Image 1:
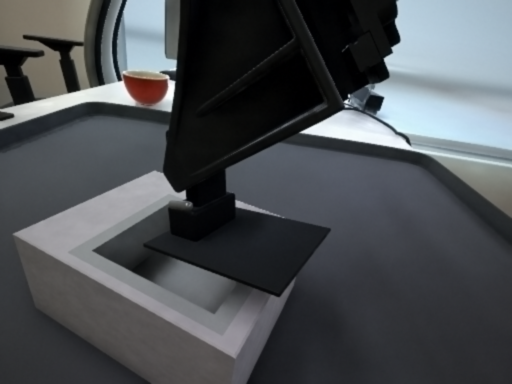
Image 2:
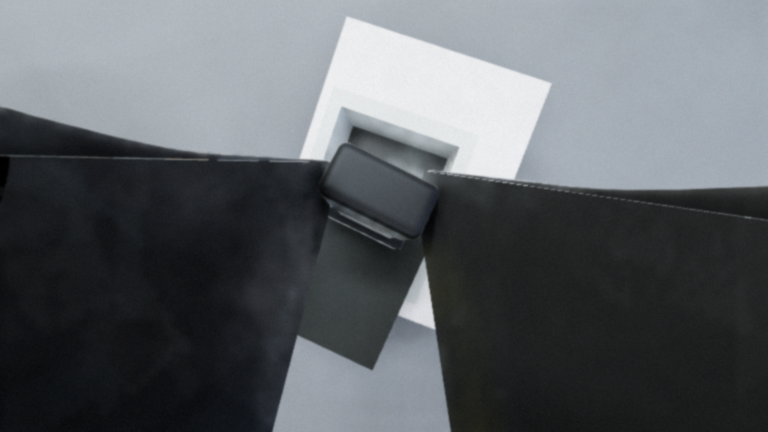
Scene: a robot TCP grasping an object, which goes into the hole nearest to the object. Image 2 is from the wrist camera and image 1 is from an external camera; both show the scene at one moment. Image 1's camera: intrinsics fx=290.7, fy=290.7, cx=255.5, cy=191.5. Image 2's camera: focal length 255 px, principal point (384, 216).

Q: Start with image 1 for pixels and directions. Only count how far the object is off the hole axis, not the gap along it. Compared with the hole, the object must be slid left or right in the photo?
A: Left
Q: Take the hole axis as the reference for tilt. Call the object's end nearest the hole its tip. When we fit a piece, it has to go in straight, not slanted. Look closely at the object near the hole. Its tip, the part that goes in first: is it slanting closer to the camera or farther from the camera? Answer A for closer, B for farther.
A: A
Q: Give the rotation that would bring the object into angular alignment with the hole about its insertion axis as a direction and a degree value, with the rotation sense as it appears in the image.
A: anticlockwise 6 deg
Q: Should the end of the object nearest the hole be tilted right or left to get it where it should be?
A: left
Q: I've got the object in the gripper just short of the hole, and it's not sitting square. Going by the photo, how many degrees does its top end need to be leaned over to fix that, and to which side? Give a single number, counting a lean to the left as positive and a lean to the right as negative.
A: -7°
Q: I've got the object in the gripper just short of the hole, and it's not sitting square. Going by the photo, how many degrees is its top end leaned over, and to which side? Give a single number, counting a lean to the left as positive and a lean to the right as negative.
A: 7°
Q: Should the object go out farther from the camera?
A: Yes
